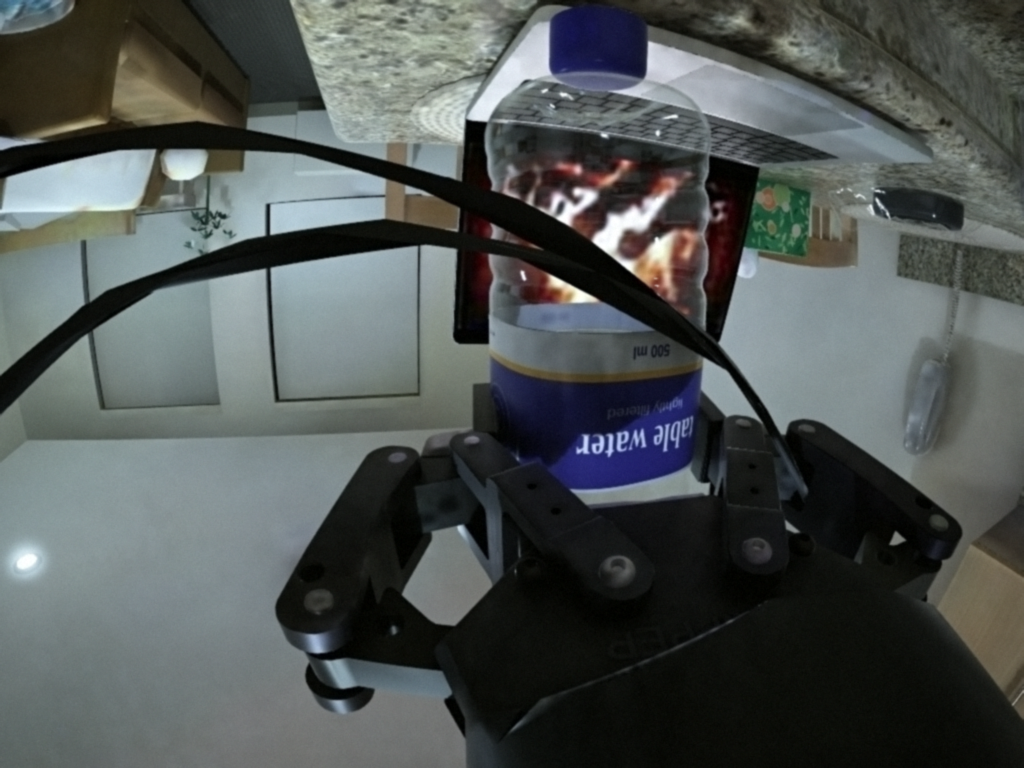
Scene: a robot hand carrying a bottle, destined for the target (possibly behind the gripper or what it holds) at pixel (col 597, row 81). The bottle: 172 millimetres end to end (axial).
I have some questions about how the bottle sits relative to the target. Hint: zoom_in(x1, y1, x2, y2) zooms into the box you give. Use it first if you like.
zoom_in(430, 0, 810, 380)
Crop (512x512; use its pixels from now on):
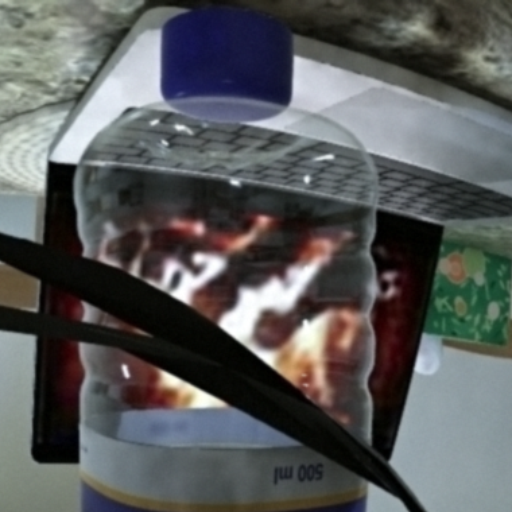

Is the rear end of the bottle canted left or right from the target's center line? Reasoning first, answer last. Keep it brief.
Leading end at (221, 130)
50 mm back along its center line: (223, 351)
If it were straight, that would be at (209, 351)
The difference has a component of 13.5 px right
At about 4.56 px/mm, that's 13.5 / 4.56 = 3.0 mm
Its rear end leans asin(3.0 / 50) = 3° that way, so its leading end points left
Answer: right

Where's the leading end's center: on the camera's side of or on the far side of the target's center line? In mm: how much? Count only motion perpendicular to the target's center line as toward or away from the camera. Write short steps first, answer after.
Leading end at (221, 130), target at (225, 109)
Gap along the axis ≈ 8.1 mm
Pushed straight on, it lands at (222, 97)
Its miss has a component of 11.5 px towards the camera
Scale that way ≈ 1.33 px/mm
Offset = 11.5 / 1.33 = 8.6 mm
Answer: 8.6 mm to the camera's side

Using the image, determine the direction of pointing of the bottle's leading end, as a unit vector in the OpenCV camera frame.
[-0.01, -0.96, -0.28]

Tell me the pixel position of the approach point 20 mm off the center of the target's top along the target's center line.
(222, 189)
